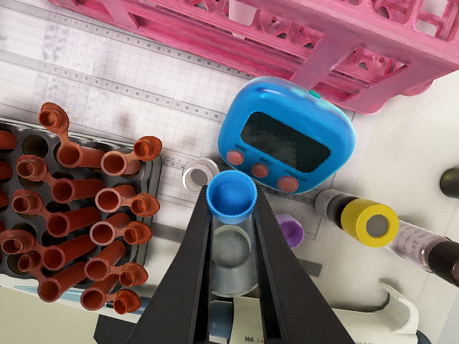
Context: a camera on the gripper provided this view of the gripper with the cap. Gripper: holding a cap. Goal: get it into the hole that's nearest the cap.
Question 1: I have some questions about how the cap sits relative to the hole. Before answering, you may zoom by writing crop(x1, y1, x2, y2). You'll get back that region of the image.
crop(140, 160, 290, 310)
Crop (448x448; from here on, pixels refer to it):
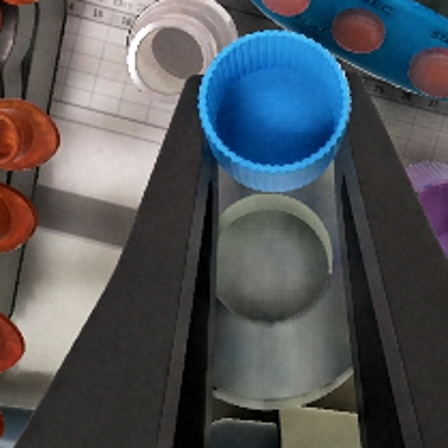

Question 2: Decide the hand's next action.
Swing the cap's tail end 12.0° away from the viewer, pivoting on its leading end. Shift the cap 1.2 mm to the left and 11.0 mm toward the viewer. Then slide it straight in.

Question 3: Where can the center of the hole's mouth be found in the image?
(268, 254)

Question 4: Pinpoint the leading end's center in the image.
(274, 126)

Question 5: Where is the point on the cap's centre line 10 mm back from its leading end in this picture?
(274, 107)

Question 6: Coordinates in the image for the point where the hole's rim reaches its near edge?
(268, 323)

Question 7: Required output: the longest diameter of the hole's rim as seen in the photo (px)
130

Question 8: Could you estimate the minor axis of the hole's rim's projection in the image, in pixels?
128

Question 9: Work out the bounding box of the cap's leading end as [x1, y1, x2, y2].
[208, 65, 341, 194]

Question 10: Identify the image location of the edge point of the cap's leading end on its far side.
(274, 65)

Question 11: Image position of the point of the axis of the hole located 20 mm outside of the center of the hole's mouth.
(267, 215)

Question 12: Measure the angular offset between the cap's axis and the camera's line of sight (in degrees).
16.4

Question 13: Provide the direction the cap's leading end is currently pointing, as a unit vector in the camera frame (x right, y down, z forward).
[0.01, 0.42, 0.91]

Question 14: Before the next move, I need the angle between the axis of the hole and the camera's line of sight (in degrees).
17.1

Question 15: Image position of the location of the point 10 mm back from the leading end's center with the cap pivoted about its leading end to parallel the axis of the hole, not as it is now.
(274, 93)

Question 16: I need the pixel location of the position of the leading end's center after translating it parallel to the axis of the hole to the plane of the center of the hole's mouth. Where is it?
(274, 197)
